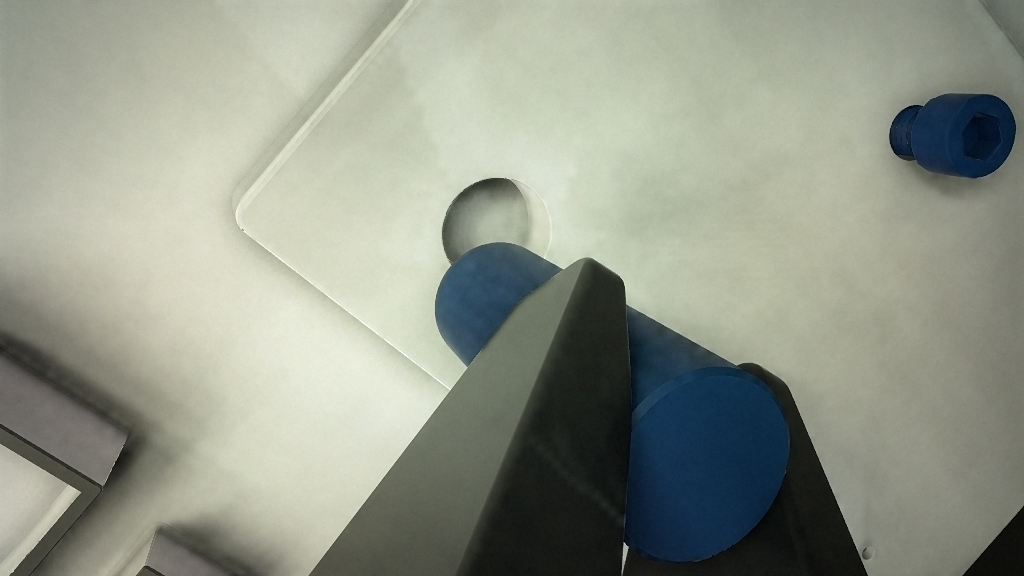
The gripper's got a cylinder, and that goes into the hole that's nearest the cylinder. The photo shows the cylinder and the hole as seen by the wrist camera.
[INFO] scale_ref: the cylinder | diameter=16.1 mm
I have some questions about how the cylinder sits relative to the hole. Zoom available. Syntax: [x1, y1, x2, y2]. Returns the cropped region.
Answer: [380, 110, 830, 560]
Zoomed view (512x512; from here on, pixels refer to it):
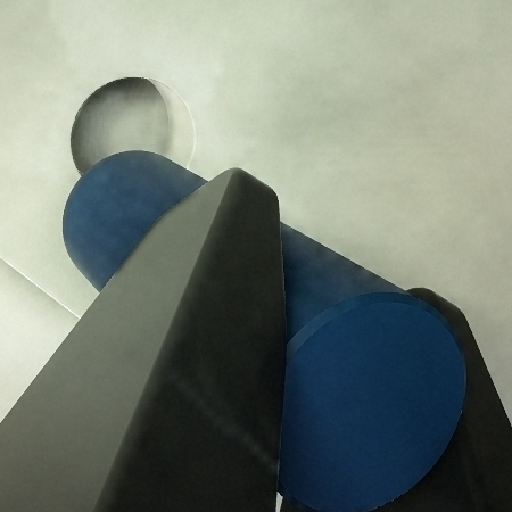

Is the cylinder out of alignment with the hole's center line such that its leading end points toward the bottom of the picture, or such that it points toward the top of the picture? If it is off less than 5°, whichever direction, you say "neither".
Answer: neither

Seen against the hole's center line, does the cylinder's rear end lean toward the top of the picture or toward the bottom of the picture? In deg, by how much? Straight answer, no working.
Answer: 1° down

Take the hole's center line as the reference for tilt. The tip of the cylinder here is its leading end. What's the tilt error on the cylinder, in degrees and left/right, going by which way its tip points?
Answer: 6° left

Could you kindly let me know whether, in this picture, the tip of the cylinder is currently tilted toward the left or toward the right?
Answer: The tip is tilted toward the left.

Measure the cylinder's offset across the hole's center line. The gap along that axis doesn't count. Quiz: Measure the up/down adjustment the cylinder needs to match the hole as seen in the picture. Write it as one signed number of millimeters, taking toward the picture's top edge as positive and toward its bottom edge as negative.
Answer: +5.2 mm

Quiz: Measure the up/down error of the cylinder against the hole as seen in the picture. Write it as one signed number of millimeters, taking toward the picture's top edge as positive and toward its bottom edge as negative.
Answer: -5.2 mm

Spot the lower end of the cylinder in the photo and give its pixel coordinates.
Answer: (130, 219)

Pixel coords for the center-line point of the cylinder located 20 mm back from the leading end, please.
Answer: (199, 274)

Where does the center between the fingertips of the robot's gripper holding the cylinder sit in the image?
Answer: (287, 251)

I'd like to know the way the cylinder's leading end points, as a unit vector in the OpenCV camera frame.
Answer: [-0.34, -0.24, 0.91]

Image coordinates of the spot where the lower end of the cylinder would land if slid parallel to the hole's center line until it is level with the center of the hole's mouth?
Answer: (95, 180)

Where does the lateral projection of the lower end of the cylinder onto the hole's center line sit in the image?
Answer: (176, 172)
